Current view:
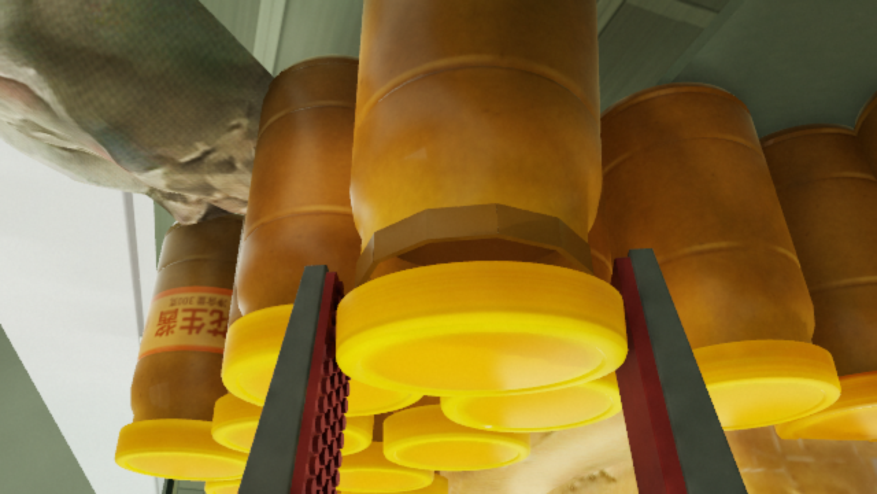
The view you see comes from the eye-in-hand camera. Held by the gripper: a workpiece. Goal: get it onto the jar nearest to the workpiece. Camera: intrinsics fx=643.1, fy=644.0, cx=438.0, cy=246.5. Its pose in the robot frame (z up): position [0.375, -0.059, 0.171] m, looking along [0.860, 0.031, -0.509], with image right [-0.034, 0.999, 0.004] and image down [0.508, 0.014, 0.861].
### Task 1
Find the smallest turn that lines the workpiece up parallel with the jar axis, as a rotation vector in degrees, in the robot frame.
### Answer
[1, -6, 0]
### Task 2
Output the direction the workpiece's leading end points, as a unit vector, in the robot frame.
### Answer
[-0.10, -0.01, -0.99]
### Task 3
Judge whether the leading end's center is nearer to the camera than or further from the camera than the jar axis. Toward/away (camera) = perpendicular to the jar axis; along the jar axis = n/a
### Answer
Nearer
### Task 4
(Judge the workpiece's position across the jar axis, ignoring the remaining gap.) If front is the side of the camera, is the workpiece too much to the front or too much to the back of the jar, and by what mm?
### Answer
Too much to the front, 4 mm.
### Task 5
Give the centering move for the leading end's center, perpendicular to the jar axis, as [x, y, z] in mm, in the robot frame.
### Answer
[4.1, -0.3, 0.0]
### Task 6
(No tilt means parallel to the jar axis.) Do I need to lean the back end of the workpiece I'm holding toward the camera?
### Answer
Yes.
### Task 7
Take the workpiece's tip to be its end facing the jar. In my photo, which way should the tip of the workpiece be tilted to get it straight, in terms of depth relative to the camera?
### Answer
Away from the camera
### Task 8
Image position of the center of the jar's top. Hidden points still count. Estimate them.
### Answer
(474, 296)
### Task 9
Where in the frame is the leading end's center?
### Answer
(478, 317)
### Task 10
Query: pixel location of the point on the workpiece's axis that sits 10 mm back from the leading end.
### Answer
(480, 363)
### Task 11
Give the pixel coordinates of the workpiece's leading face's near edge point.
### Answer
(476, 261)
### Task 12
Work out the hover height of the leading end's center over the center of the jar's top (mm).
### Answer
7 mm
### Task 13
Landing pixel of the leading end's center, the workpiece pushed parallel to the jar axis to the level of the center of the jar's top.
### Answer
(477, 287)
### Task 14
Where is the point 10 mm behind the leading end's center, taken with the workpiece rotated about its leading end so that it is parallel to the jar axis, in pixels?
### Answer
(480, 362)
